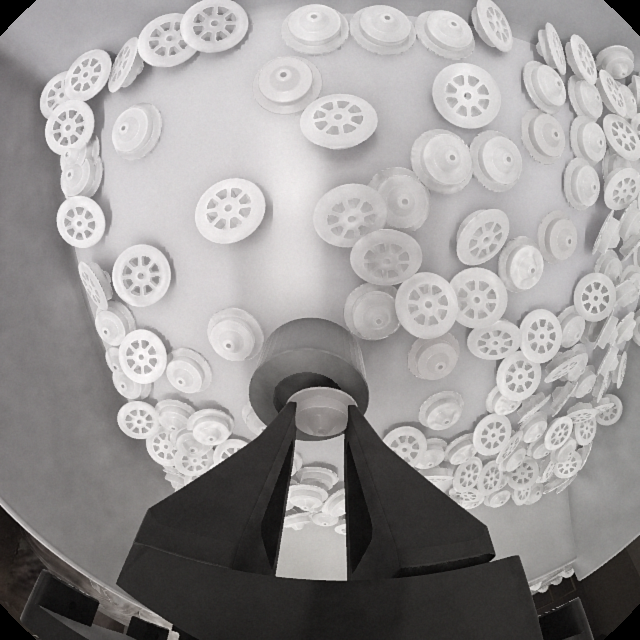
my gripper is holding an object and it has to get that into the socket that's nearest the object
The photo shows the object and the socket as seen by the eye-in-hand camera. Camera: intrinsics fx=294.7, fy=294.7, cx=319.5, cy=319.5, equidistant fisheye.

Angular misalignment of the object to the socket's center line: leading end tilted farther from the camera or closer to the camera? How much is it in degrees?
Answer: 12° closer

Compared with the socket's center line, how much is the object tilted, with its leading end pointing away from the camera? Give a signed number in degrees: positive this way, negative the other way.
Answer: -12
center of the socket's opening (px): [308, 401]
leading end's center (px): [321, 407]
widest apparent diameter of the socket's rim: 72 px
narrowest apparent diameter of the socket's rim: 54 px
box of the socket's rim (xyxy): [272, 372, 344, 426]
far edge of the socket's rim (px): [307, 426]
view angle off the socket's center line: 40°
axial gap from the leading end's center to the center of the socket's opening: 3.8 mm
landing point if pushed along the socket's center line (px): [322, 401]
